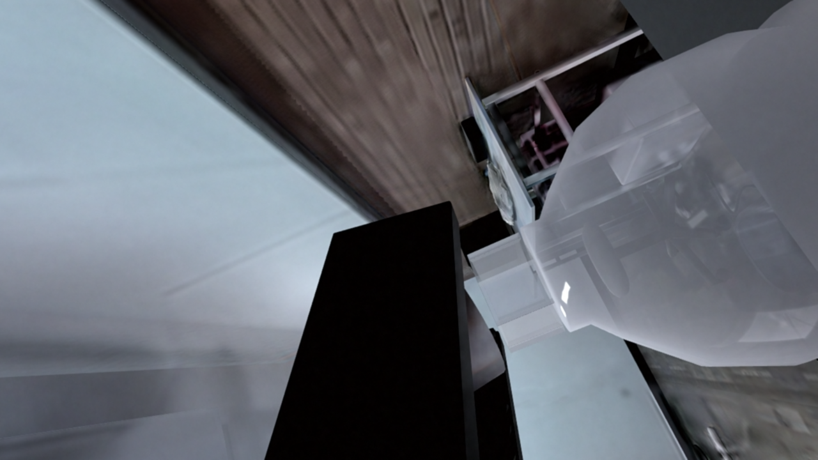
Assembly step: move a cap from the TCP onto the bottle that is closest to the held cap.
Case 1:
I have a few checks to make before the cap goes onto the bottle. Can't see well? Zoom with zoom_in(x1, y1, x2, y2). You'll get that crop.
zoom_in(390, 210, 580, 400)
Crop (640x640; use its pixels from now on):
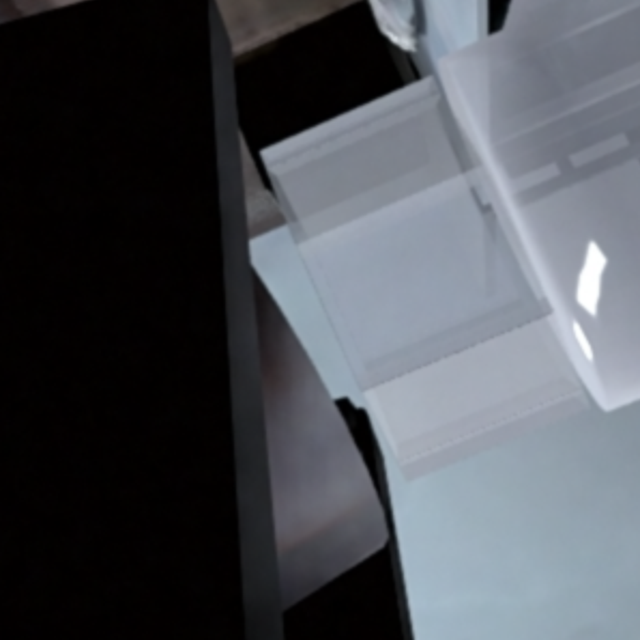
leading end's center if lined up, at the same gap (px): x=263, y=339
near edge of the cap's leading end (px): x=288, y=321
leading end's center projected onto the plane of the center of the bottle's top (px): x=331, y=312
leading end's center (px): x=259, y=342
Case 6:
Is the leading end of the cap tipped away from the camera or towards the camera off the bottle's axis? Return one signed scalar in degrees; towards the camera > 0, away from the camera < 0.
-14
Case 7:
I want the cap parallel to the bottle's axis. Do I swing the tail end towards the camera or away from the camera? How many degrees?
away, 14°
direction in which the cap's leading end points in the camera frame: [0.87, -0.48, 0.12]
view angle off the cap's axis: 82°
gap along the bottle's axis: 0.6 cm
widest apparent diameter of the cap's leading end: 464 px
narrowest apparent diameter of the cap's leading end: 64 px
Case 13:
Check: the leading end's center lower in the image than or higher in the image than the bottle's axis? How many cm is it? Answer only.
0.0 cm
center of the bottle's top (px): x=333, y=309
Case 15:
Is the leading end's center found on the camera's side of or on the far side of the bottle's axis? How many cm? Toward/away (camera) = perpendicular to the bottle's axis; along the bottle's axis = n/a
Can't tell exactly from this view: probably between 1.1 cm to the camera's side and 0.5 cm to the far side. A closer look or another angle would help.
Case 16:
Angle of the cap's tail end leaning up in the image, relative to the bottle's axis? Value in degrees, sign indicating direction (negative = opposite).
-8
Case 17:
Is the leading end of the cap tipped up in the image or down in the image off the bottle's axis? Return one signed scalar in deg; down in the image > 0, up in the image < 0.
-8
